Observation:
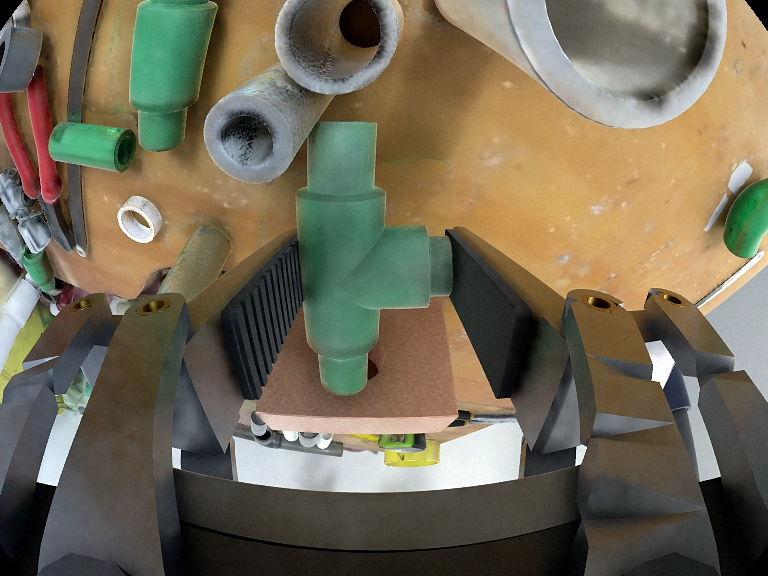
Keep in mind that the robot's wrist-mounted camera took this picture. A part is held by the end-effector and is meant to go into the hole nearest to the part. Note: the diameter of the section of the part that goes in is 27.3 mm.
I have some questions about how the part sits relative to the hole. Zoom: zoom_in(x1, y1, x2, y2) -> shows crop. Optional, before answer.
zoom_in(210, 160, 580, 530)
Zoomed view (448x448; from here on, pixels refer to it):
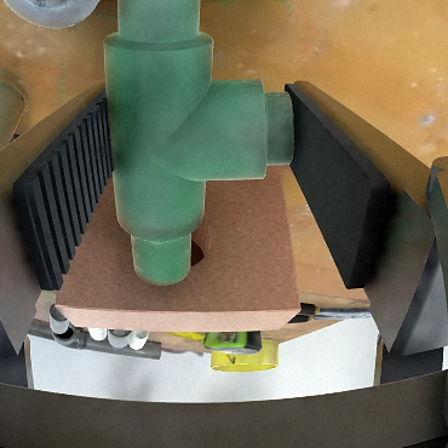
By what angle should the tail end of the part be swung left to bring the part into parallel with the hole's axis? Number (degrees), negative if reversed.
-1
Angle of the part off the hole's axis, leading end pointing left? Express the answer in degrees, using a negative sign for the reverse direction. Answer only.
-1
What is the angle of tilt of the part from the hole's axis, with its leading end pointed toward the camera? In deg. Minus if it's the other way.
22
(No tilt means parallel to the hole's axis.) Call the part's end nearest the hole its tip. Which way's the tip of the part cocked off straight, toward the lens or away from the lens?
Toward
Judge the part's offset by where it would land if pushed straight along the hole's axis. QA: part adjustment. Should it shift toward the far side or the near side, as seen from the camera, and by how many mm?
Far side, 15.0 mm
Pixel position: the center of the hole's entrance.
(173,234)
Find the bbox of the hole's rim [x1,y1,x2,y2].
[134, 201, 211, 270]
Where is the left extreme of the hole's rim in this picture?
(134,234)
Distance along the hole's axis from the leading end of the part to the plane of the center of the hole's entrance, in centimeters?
0.56 cm
